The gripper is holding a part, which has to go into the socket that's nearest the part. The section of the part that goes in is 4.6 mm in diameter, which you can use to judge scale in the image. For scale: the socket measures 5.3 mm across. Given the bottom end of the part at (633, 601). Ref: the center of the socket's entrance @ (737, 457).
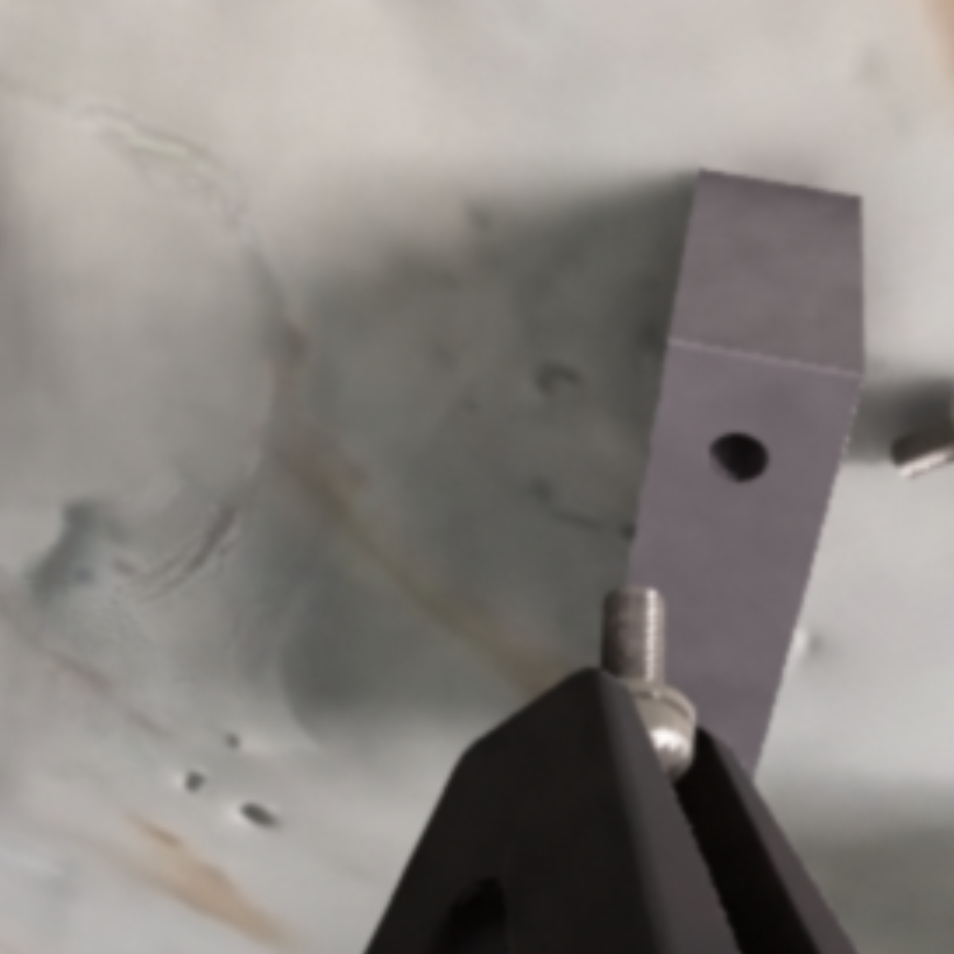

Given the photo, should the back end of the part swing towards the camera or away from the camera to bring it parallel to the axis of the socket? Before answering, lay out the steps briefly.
If it were straight, the part would be seen about 44° from end-on
It's seen about 51° from end-on
Its back end leans 51 - 44 = 7° away from the camera, so its leading end points towards the camera
Answer: towards
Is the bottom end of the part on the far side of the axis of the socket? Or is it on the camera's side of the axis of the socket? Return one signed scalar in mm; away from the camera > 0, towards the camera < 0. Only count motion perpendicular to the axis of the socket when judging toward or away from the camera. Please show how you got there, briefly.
Leading end at (633, 601), socket at (737, 457)
Gap along the axis ≈ 20.5 mm
Pushed straight in, it lands at (661, 434)
Its miss has a component of 12.3 px towards the camera
Scale that way ≈ 9.06 px/mm
Offset = 12.3 / 9.06 = 1.4 mm
Answer: -1.4
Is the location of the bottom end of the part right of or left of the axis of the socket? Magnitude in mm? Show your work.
Leading end at (633, 601), socket at (737, 457)
Gap along the axis ≈ 20.5 mm
Pushed straight in, it lands at (661, 434)
Its miss has a component of 78.1 px left
Scale that way ≈ 11.53 px/mm
Offset = 78.1 / 11.53 = 6.8 mm
Answer: left, 6.8 mm
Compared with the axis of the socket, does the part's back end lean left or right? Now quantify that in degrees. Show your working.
Leading end at (633, 601)
10 mm back along its center line: (630, 715)
If it were straight, that would be at (616, 702)
The difference has a component of 15.7 px right
At about 14.35 px/mm, that's 15.7 / 14.35 = 1.1 mm
Its back end leans asin(1.1 / 10) = 6° that way, so its leading end points left
Answer: right, 6°
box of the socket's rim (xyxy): [706, 432, 768, 482]
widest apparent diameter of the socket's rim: 62 px
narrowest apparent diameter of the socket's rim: 48 px
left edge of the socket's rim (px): (706, 453)
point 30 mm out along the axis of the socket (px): (711, 725)
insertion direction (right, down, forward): [0.14, -0.53, 0.84]
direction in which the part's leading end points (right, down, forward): [0.04, -0.63, 0.77]
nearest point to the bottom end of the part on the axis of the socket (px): (721, 627)
